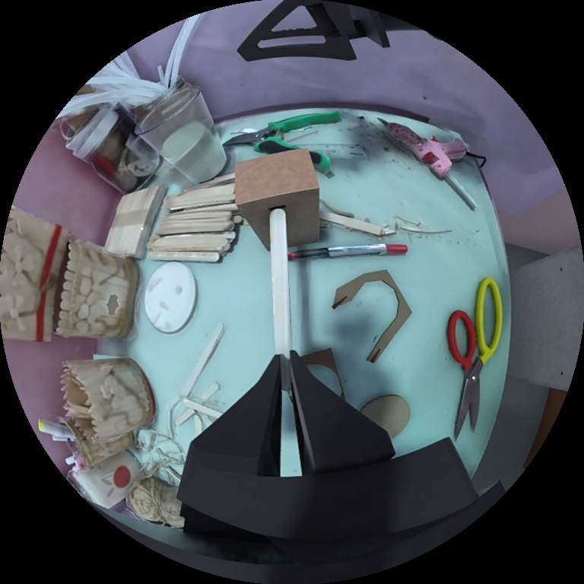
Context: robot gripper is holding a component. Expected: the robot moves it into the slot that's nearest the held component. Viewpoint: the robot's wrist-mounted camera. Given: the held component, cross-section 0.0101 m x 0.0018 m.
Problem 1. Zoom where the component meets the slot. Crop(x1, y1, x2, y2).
crop(230, 180, 330, 280)
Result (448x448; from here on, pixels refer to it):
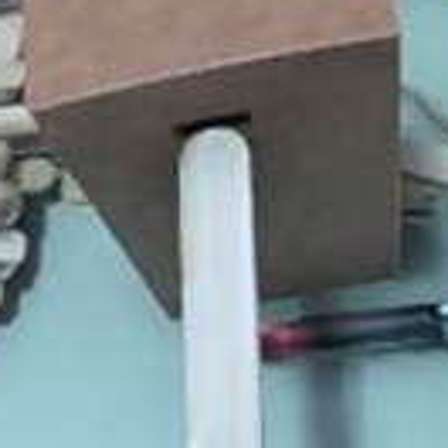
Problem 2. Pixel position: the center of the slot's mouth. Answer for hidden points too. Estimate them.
(211, 124)
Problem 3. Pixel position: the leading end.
(213, 131)
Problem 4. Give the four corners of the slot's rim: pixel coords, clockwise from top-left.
(168, 126), (249, 110), (253, 123), (174, 139)
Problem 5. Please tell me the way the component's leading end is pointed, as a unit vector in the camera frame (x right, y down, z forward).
[-0.06, -0.99, 0.13]
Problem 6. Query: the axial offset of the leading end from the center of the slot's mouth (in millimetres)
1 mm
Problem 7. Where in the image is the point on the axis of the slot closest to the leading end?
(212, 130)
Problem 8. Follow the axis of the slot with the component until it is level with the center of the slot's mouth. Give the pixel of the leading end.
(212, 125)
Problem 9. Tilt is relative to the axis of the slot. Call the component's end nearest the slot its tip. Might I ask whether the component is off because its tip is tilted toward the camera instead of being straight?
Yes
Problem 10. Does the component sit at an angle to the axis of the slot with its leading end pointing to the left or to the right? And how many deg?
right, 5.4 deg
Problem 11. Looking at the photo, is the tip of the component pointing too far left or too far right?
It's pointing too far right.
